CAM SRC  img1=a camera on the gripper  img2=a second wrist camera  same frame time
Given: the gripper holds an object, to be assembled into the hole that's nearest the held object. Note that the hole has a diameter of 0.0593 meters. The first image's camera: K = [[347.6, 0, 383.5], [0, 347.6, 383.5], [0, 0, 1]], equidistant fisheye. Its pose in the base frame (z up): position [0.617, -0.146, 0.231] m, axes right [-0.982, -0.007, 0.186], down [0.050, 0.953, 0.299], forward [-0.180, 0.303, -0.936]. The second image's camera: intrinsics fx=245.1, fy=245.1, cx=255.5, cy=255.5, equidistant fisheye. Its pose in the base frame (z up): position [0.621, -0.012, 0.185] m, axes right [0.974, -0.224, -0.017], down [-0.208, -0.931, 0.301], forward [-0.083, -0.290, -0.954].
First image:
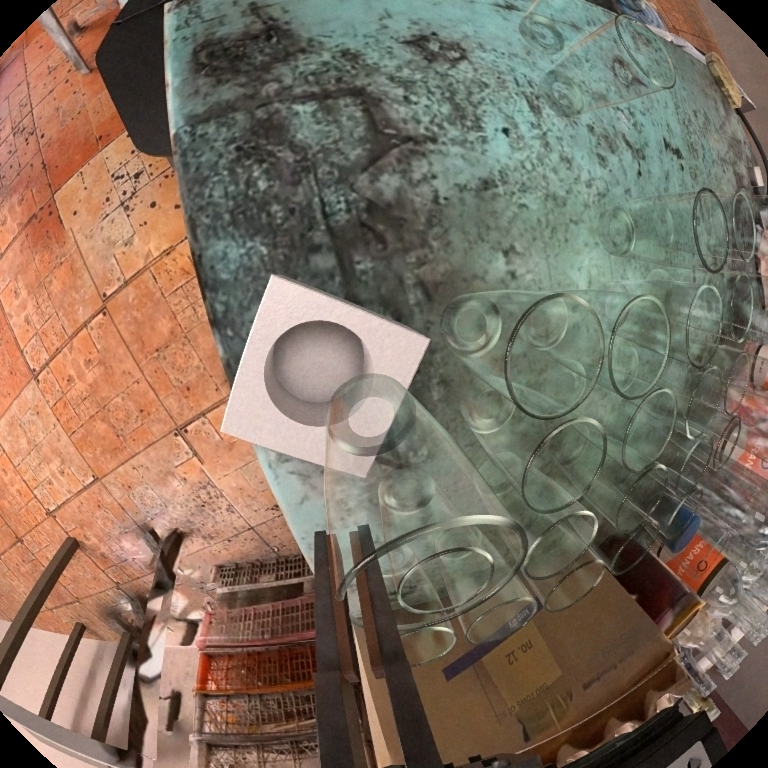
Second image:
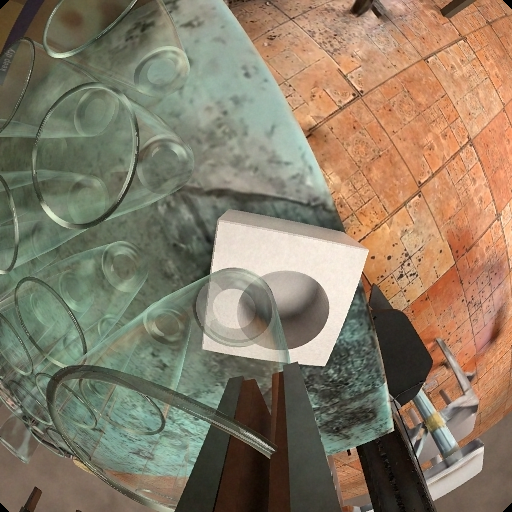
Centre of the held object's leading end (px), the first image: (369, 412)
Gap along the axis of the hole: 11 mm
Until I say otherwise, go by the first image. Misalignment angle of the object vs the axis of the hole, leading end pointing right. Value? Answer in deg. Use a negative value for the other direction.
-1
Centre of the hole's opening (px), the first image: (318, 375)
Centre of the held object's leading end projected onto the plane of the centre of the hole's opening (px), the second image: (237, 297)
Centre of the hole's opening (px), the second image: (283, 314)
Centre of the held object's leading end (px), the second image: (235, 305)
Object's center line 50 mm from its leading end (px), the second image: (213, 351)
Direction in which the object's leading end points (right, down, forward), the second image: [0.10, -0.18, 0.98]
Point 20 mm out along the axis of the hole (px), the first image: (319, 387)
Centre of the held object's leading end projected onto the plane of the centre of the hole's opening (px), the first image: (366, 405)
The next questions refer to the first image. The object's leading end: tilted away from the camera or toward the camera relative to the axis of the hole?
Toward
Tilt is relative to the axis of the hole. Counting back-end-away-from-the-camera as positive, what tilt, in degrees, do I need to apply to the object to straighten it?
-9 degrees
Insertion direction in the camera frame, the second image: [0.02, -0.30, 0.95]
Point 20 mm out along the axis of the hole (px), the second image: (286, 332)
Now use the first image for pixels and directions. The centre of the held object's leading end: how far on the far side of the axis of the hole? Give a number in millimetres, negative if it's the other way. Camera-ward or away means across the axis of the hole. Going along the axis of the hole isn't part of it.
23
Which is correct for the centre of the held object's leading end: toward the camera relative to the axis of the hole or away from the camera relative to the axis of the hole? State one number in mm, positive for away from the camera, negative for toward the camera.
23
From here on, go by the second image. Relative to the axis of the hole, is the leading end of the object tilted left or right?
Right
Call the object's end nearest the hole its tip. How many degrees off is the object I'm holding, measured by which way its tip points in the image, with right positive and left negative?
4°
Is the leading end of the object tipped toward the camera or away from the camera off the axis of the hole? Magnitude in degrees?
Away, 7°
